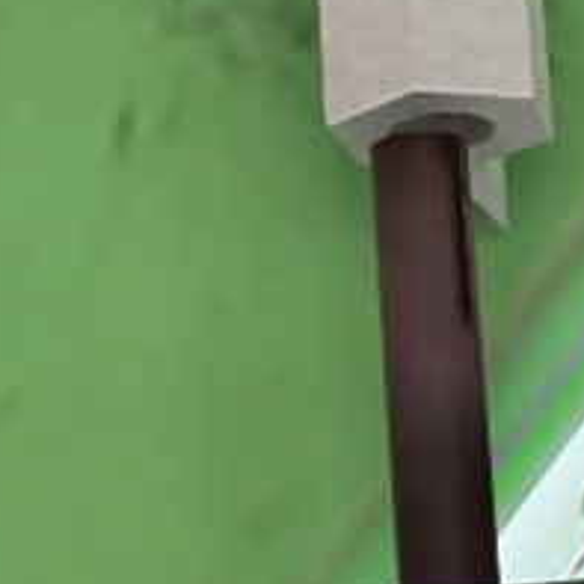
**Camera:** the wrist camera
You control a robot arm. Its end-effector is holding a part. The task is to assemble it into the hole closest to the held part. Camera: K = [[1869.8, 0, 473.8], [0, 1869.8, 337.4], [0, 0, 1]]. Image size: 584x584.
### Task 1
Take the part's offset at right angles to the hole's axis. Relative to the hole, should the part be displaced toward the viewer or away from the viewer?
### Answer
Away from the viewer

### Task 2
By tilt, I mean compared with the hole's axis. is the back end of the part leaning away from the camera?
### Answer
yes

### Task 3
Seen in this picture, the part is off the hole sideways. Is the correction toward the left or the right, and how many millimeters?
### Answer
Toward the right, 2 mm
